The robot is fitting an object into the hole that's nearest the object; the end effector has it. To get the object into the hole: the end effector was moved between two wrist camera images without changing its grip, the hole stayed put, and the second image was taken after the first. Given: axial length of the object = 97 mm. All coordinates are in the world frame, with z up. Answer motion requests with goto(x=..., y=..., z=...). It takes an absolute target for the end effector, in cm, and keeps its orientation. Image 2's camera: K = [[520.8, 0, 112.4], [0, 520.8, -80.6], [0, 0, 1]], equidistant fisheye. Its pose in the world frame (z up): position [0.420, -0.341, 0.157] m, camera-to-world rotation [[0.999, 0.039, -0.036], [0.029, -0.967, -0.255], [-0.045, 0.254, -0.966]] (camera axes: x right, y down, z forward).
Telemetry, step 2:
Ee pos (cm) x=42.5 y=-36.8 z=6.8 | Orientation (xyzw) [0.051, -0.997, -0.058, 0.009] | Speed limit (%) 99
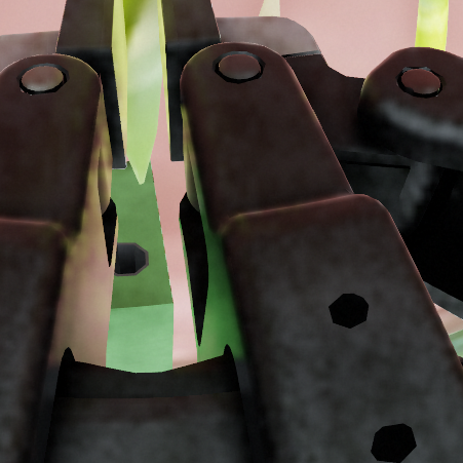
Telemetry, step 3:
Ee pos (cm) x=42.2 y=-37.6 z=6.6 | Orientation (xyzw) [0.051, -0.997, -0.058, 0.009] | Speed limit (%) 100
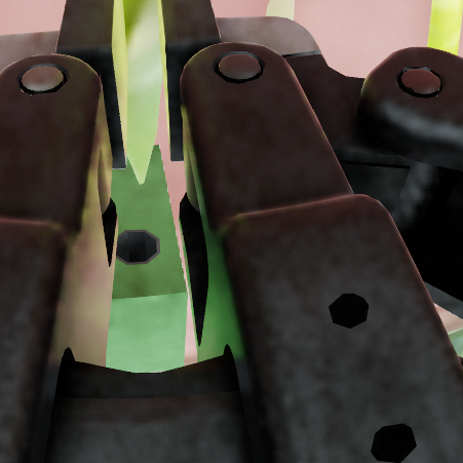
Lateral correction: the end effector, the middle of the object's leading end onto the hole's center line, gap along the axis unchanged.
goto(x=42.0, y=-37.6, z=6.3)
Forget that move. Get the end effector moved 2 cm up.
goto(x=42.2, y=-37.6, z=8.6)
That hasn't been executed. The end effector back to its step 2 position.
goto(x=42.5, y=-36.8, z=6.8)
